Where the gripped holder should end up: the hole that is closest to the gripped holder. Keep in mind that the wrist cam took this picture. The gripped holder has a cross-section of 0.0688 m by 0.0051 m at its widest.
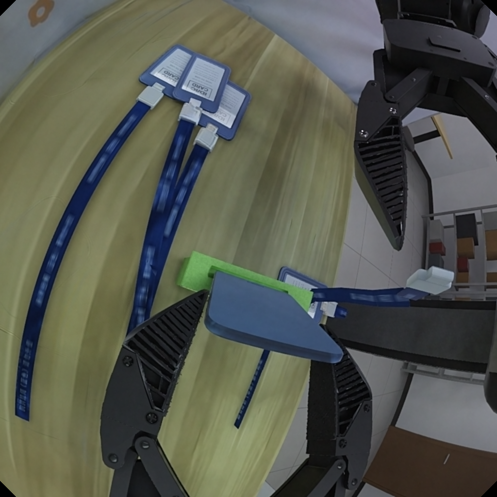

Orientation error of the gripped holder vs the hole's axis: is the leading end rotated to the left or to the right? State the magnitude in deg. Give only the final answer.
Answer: Right, 6°
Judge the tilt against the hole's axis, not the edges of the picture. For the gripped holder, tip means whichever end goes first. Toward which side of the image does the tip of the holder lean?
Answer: Right
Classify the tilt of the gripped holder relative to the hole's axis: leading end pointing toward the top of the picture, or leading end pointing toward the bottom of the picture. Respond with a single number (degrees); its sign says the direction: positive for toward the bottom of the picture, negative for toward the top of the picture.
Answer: -17
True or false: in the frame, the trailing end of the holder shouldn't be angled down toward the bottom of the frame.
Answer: True
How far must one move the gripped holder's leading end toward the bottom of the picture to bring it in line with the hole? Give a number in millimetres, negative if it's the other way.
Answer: -0.4
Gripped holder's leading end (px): [253, 284]
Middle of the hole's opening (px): [249, 284]
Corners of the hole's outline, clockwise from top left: [210, 264], [289, 291], [285, 302], [206, 276]
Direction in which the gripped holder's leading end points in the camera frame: [-0.10, -0.09, 0.99]
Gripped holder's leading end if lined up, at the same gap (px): [250, 284]
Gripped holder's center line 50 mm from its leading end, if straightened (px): [270, 280]
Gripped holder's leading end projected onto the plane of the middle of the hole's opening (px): [252, 284]
